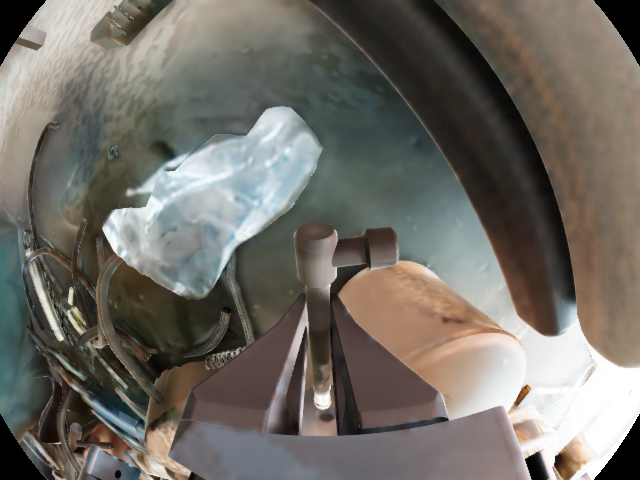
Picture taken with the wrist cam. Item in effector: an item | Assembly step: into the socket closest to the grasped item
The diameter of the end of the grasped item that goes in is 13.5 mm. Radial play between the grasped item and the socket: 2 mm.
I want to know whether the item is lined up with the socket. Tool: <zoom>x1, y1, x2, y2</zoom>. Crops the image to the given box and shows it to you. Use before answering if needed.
<zoom>280, 350, 380, 450</zoom>
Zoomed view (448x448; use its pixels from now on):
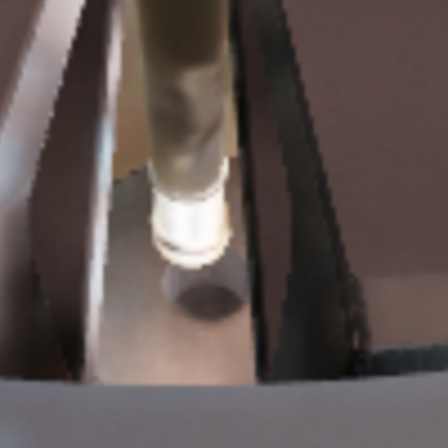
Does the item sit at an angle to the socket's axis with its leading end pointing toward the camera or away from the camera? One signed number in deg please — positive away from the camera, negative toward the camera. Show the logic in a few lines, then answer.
Leading end at (191, 236)
50 mm back along its center line: (185, 112)
If it were straight, that would be at (188, 110)
The difference has a component of 2.1 px toward the camera
At about 5.86 px/mm, that's 2.1 / 5.86 = 0.4 mm
Its back end leans asin(0.4 / 50) = 0° that way
Final answer: 0
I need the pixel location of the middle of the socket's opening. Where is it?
(208, 282)
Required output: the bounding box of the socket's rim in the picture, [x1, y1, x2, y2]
[163, 244, 253, 322]
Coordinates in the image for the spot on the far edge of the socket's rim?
(207, 244)
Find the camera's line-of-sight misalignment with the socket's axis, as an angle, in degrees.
20°
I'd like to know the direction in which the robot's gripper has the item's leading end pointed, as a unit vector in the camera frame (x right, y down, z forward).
[0.03, 0.86, 0.51]
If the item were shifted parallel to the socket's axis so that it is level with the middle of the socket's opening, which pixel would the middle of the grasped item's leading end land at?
(192, 282)
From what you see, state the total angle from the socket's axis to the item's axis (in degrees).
1°
